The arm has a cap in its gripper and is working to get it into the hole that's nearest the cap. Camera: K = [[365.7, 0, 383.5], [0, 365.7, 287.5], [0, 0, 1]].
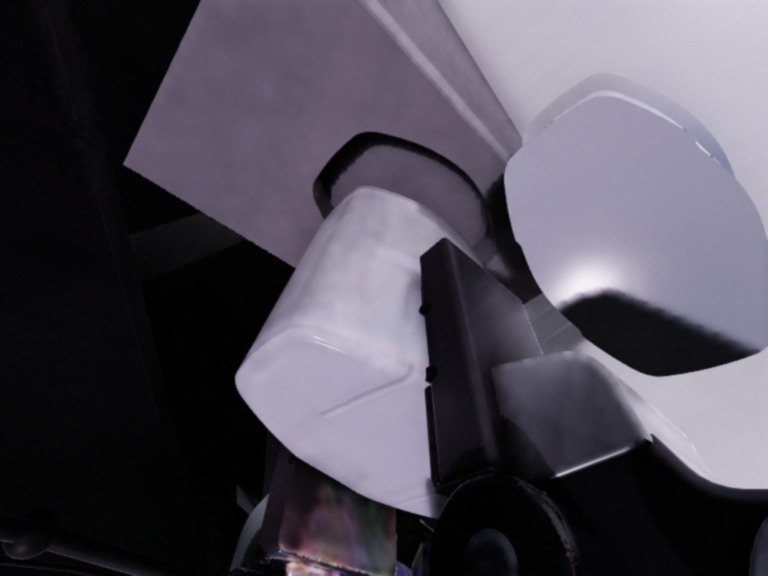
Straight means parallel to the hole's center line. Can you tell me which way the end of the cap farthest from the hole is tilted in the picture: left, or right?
Left

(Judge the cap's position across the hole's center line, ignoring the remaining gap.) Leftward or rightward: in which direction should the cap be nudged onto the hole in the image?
Rightward

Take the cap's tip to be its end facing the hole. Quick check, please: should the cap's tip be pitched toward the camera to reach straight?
Yes

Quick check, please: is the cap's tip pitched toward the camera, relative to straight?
No

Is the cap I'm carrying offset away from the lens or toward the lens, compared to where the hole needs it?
It's offset away from the lens.

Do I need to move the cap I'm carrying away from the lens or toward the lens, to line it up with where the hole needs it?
I need to move it toward the lens.
